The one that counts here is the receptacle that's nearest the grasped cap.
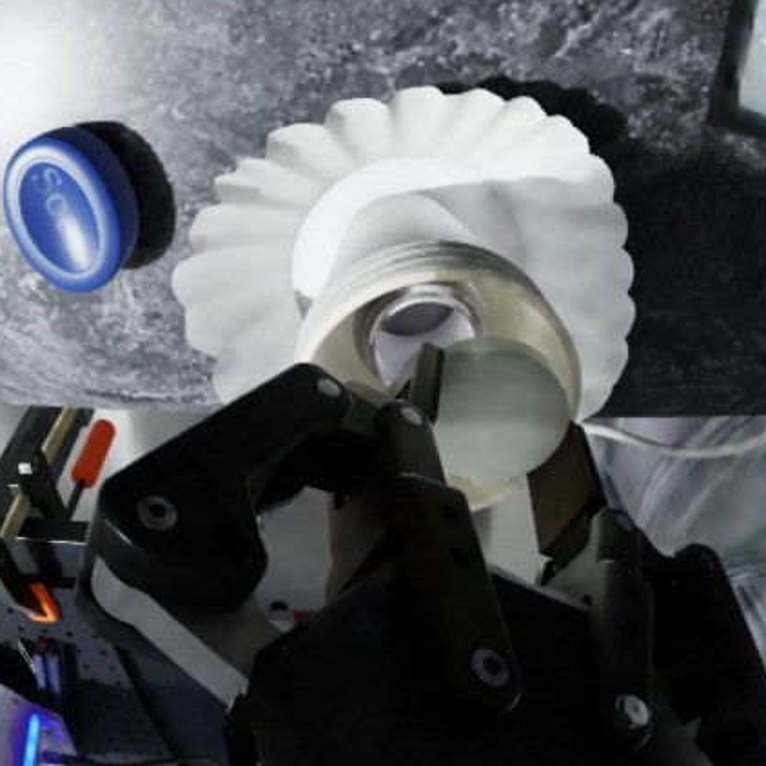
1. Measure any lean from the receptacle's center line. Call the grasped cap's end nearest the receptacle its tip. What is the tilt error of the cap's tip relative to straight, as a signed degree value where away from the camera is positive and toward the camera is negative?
+3°
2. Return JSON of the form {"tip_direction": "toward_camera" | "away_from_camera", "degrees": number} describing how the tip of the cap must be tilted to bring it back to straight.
{"tip_direction": "toward_camera", "degrees": 3}
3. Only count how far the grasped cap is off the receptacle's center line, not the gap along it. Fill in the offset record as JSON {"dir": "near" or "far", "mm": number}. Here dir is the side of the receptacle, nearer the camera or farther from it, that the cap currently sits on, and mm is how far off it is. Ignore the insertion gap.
{"dir": "near", "mm": 1}
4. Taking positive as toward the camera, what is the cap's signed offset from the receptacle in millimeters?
+1 mm
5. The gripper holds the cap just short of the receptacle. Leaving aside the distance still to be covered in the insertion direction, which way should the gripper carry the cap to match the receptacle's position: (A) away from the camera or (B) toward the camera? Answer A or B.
A
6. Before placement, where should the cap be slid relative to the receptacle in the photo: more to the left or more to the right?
It should be slid more to the left.
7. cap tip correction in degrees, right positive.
-12
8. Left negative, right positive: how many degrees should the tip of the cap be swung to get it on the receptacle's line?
-12°
